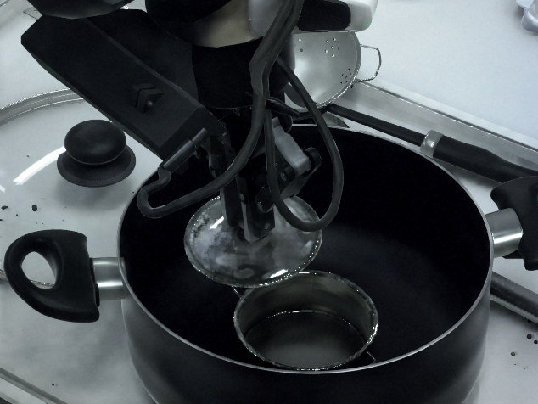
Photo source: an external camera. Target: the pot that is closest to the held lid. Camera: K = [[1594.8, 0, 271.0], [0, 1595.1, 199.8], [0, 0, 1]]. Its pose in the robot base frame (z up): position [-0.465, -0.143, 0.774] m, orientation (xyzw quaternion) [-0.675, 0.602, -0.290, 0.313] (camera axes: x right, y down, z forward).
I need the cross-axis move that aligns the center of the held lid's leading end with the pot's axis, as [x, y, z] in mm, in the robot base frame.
[8.5, -32.7, 0.0]

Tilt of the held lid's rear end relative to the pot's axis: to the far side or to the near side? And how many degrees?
Near side, 4°

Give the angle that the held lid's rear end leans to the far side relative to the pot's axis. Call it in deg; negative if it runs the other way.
-4

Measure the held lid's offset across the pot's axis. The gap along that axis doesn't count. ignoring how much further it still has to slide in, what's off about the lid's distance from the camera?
it's too close

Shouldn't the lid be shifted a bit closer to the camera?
No

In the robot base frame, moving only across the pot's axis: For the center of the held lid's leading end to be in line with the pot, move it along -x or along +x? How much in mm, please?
+x, 8.5 mm

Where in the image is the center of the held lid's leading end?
[253, 237]

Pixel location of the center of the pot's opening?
[304, 238]

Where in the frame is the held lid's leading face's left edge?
[184, 239]

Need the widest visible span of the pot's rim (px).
371 px

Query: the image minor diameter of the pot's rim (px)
242 px

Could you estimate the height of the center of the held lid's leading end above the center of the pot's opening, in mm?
4.9 mm

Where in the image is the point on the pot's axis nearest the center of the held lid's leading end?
[305, 233]

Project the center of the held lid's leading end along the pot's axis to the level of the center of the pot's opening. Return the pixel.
[253, 243]
